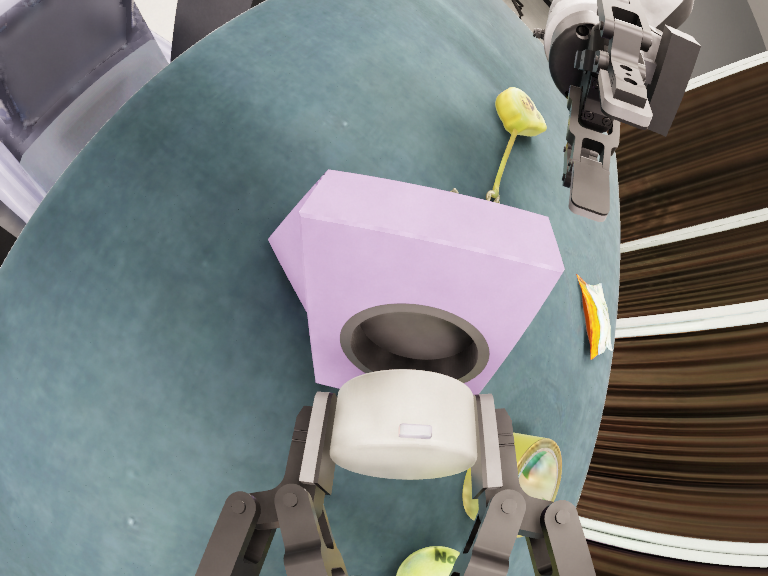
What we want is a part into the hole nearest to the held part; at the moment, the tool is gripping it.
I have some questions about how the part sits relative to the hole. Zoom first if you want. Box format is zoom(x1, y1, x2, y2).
zoom(260, 240, 520, 500)
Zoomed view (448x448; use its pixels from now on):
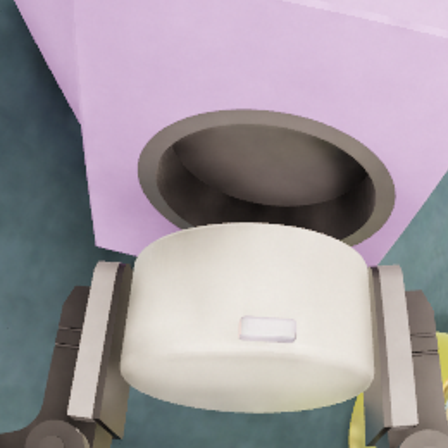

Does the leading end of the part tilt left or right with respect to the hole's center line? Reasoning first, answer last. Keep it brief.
Leading end at (250, 279)
20 mm back along its center line: (247, 360)
If it were straight, that would be at (236, 359)
The difference has a component of 10.9 px right
At about 4.59 px/mm, that's 10.9 / 4.59 = 2.4 mm
Its tail end leans asin(2.4 / 20) = 7° that way, so its leading end points left
Answer: Left

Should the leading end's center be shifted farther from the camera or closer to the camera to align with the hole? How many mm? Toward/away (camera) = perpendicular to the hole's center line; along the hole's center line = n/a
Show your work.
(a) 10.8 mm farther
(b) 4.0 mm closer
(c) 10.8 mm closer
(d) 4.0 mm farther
Leading end at (250, 279), hole at (264, 196)
Gap along the axis ≈ 26.2 mm
Pushed straight in, it lands at (265, 188)
Its miss has a component of 8.5 px closer to the camera
Scale that way ≈ 2.1 px/mm
Offset = 8.5 / 2.1 = 4.0 mm
Answer: d
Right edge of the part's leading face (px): (364, 282)
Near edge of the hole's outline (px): (275, 126)
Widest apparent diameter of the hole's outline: 222 px
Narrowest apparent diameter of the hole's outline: 123 px
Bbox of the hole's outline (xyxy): [155, 124, 376, 250]
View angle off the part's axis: 65°
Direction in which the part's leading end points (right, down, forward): [0.06, -0.72, 0.69]
